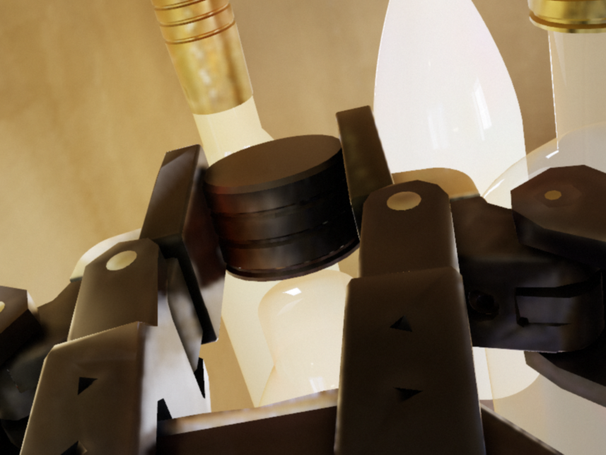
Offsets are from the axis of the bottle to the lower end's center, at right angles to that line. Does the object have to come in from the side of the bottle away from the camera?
No
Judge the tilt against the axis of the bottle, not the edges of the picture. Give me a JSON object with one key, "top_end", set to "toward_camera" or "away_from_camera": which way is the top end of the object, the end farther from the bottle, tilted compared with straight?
{"top_end": "away_from_camera"}
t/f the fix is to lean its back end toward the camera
true
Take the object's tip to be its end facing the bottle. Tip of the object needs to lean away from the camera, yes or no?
Yes
